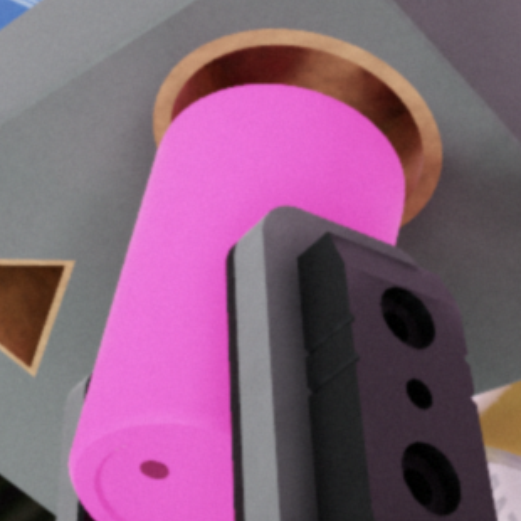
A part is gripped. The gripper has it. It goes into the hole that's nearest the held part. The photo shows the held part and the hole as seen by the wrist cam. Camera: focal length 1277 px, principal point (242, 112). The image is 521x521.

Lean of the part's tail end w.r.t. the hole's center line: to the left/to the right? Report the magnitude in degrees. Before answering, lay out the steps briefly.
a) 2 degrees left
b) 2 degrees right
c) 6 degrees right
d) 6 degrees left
Leading end at (279, 181)
30 mm back along its center line: (236, 367)
If it were straight, that would be at (225, 367)
The difference has a component of 10.1 px to the right
At about 9.15 px/mm, that's 10.1 / 9.15 = 1.1 mm
Its tail end leans asin(1.1 / 30) = 2° that way, so its leading end points to the left
So: b

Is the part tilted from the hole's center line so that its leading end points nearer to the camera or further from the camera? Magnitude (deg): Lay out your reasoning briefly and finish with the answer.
If it were straight, the part would be seen about 45° from end-on
It's seen about 44° from end-on
Its tail end leans 45 - 44 = 1° nearer to the camera, so its leading end points further from the camera
So: further, 1 degree

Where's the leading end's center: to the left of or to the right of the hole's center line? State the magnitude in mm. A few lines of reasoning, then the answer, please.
Leading end at (279, 181), hole at (294, 146)
Gap along the axis ≈ 5.2 mm
Pushed straight in, it lands at (287, 153)
Its miss has a component of 5.0 px to the left
Scale that way ≈ 7.73 px/mm
Offset = 5.0 / 7.73 = 0.6 mm
So: left, 0.6 mm

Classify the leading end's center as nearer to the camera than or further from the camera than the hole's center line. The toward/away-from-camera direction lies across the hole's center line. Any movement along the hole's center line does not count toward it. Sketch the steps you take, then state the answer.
Leading end at (279, 181), hole at (294, 146)
Gap along the axis ≈ 5.2 mm
Pushed straight in, it lands at (287, 153)
Its miss has a component of 8.8 px further from the camera
Scale that way ≈ 5.59 px/mm
Offset = 8.8 / 5.59 = 1.6 mm
So: further

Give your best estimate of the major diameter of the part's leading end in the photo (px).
250 px

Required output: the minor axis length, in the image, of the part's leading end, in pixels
180 px

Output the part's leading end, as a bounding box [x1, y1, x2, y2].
[158, 83, 405, 267]

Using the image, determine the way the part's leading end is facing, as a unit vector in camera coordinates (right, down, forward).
[0.18, -0.64, 0.75]

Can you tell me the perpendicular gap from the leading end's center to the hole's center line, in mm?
1.7 mm
